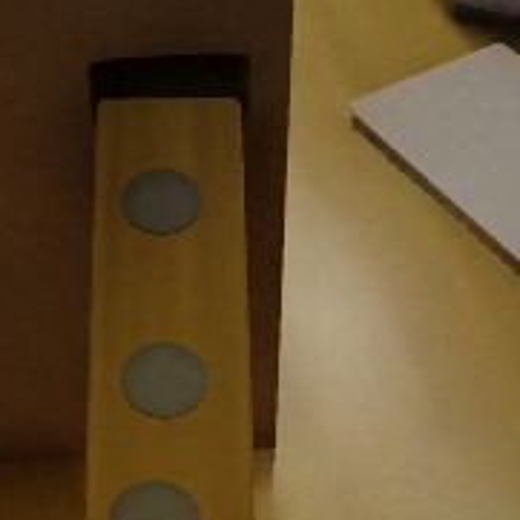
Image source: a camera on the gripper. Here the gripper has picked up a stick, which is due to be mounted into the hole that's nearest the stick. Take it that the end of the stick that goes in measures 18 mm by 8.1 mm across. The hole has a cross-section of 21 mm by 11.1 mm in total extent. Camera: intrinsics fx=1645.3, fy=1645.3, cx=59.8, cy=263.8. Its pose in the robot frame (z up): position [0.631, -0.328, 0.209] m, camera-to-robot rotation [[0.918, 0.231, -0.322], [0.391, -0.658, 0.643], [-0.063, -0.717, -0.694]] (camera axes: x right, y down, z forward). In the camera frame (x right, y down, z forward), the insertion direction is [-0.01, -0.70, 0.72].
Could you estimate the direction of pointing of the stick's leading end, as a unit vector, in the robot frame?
[-0.34, 0.92, 0.18]
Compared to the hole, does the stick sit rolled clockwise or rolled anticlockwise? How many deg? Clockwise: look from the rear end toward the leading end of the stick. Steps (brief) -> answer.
Across its leading end, its midline runs from (98, 116) to (239, 115)
Matched to the hole, that would run from (98, 116) to (239, 114)
So it's rolled about 1° clockwise
Final answer: clockwise, 1°
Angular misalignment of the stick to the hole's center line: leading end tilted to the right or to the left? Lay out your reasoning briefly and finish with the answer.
Leading end at (168, 115)
50 mm back along its center line: (168, 461)
If it were straight, that would be at (194, 413)
The difference has a component of 30.7 px to the left
At about 9.29 px/mm, that's 30.7 / 9.29 = 3.3 mm
Its rear end leans asin(3.3 / 50) = 4° that way, so its leading end points to the right
Final answer: right
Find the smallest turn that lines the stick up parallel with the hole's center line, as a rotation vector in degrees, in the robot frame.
[-9, -4, 3]
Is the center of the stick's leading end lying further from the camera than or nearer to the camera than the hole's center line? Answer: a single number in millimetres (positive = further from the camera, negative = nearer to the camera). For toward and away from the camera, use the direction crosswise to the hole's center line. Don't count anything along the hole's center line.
-0.5
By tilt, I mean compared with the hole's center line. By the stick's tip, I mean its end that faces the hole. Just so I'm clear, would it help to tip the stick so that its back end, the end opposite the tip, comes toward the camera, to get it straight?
Yes
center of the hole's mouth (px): (169, 89)
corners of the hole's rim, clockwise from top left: (86, 60), (251, 50), (249, 118), (91, 127)
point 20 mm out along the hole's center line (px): (178, 191)
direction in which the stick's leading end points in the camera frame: [0.04, -0.81, 0.58]
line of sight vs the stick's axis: 49°
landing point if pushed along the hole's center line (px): (166, 87)
